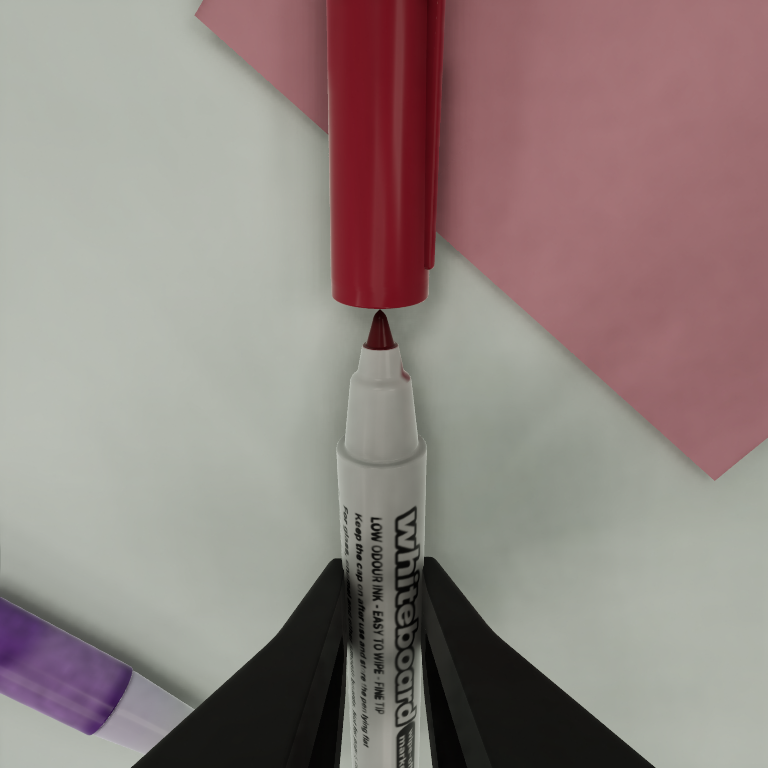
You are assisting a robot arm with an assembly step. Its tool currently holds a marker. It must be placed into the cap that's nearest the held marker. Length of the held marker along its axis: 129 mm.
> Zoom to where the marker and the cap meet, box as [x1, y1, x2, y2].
[290, 270, 490, 470]
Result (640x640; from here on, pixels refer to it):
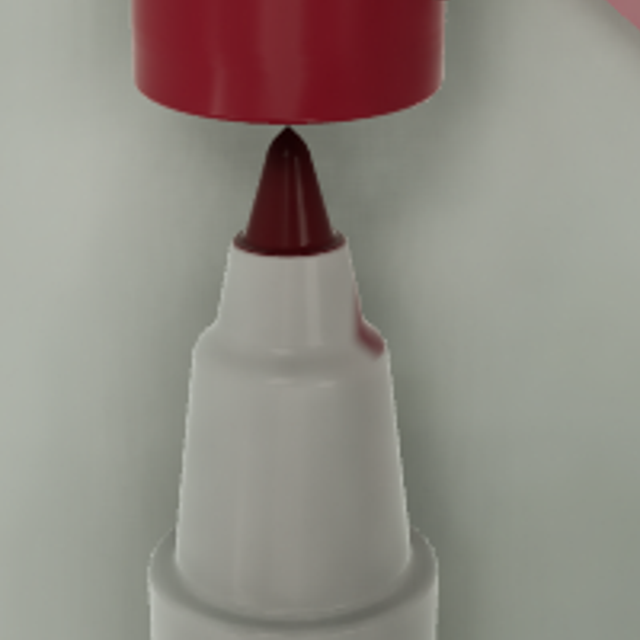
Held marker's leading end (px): (287, 124)
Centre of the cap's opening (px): (288, 81)
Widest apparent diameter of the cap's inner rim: 271 px
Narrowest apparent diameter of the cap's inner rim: 72 px
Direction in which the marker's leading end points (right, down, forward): [-0.01, -0.93, -0.38]
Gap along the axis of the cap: 2.2 mm
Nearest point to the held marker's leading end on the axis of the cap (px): (288, 124)
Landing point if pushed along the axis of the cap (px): (287, 82)
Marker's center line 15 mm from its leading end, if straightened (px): (287, 390)
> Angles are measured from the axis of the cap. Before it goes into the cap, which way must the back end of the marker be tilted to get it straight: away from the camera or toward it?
The back end must be tilted 2° away from the camera.
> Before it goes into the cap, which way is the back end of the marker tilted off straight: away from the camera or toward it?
The back end is tilted 2° toward the camera.
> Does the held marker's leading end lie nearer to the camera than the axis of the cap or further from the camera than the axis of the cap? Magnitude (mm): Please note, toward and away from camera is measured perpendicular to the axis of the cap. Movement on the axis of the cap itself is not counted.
0.0 mm
